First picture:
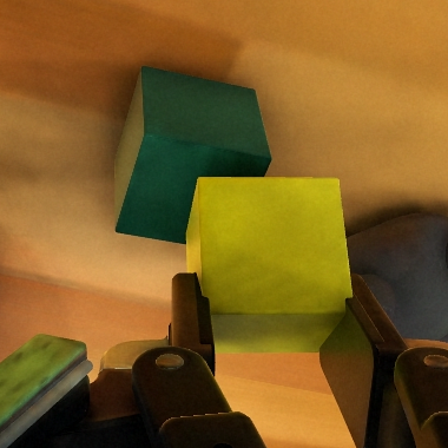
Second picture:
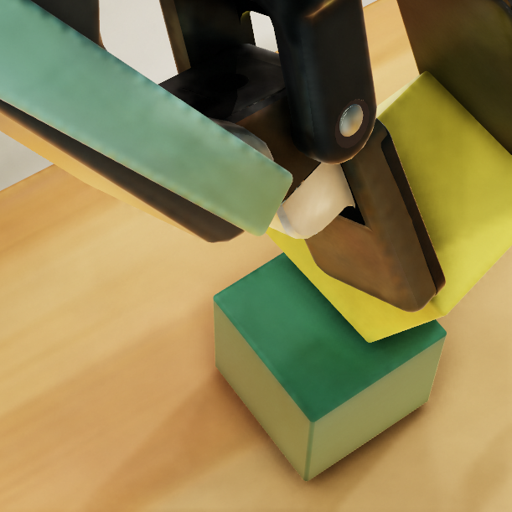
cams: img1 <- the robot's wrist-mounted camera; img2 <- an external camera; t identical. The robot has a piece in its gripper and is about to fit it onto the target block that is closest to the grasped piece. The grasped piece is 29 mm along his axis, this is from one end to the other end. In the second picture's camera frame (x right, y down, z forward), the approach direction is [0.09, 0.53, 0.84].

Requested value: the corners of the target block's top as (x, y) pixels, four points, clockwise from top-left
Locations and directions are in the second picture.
(210, 295), (343, 212), (450, 332), (311, 423)
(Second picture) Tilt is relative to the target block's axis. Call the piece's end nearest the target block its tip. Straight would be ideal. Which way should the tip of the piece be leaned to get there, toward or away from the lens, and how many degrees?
Toward the lens, 14.0°
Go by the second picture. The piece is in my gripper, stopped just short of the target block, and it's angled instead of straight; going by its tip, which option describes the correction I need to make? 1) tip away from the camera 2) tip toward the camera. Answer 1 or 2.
2
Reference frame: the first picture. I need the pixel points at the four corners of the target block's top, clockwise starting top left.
(144, 133), (274, 158), (231, 254), (113, 234)
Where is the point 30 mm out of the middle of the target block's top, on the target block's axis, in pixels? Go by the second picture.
(338, 225)
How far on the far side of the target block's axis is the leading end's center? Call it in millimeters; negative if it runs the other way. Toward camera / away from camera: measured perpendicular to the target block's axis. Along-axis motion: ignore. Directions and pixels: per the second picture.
13.6
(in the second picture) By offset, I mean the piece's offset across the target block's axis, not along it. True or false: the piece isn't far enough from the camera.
False
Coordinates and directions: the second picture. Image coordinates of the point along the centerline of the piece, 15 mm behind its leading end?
(401, 208)
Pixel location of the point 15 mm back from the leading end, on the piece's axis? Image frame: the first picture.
(261, 270)
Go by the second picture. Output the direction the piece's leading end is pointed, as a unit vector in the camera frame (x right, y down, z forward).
[-0.21, 0.25, 0.95]
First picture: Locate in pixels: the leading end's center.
(256, 206)
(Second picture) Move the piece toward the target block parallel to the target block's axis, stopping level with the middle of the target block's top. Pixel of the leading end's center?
(361, 250)
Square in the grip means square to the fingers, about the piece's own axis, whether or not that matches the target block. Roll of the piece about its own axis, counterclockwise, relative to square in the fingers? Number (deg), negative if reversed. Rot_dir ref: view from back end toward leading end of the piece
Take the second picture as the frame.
-0.7
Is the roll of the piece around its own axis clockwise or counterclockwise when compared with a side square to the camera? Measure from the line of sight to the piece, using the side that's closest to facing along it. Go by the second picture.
counterclockwise
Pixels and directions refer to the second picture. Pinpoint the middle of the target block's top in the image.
(328, 313)
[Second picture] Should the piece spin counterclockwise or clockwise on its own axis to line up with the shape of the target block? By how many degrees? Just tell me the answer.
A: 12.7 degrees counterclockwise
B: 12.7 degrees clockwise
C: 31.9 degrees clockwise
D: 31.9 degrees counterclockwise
B
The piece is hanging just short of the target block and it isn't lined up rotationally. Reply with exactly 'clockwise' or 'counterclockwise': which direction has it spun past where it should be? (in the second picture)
counterclockwise
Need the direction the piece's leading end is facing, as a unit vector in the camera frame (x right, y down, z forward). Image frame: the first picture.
[-0.01, -0.92, 0.39]
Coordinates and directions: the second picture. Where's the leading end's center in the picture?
(364, 228)
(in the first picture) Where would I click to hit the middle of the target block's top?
(190, 197)
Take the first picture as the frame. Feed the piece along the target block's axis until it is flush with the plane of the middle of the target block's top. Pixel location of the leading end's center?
(252, 185)
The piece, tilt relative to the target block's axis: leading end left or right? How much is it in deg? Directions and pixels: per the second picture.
20.5 degrees left
